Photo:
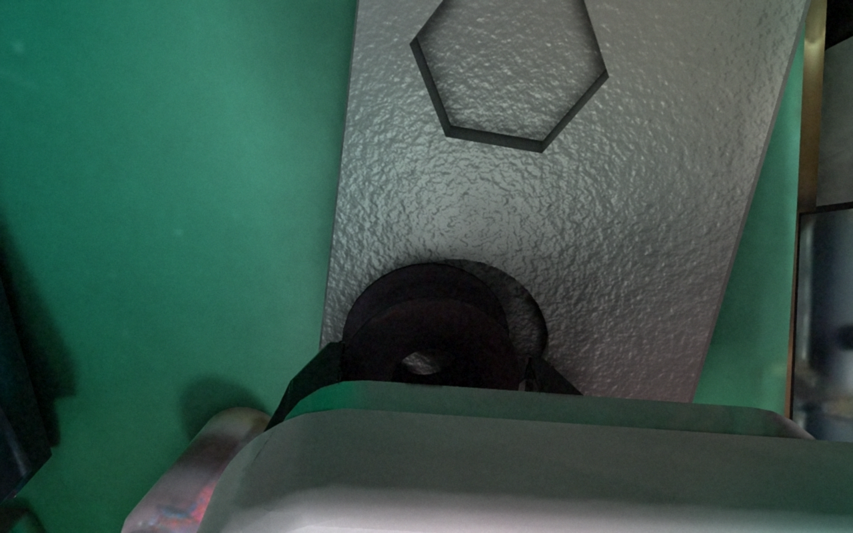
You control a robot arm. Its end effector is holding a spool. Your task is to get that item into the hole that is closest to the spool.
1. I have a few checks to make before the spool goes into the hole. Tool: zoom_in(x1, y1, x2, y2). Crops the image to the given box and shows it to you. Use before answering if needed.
zoom_in(290, 130, 660, 500)
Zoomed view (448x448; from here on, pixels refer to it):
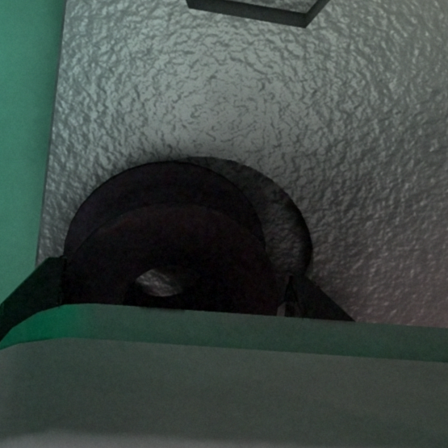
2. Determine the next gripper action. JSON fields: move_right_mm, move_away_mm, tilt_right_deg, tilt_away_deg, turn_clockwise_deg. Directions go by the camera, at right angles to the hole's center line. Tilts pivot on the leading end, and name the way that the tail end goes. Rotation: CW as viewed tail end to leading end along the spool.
{"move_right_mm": 6.5, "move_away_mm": 1.4, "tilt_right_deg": -12, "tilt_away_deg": 1, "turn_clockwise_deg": 0}
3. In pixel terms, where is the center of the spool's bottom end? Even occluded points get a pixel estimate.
(164,257)
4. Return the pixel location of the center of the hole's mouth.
(204,260)
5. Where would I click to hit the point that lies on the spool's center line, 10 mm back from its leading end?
(169,287)
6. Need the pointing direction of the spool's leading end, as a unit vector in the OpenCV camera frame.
[-0.08, -0.39, 0.92]
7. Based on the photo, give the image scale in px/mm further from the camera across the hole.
5.4
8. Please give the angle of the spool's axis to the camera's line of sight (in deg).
28
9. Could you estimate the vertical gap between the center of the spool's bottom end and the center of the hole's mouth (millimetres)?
5.2
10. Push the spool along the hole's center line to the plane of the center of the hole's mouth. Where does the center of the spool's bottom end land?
(168,243)
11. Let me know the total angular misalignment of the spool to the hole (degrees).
12
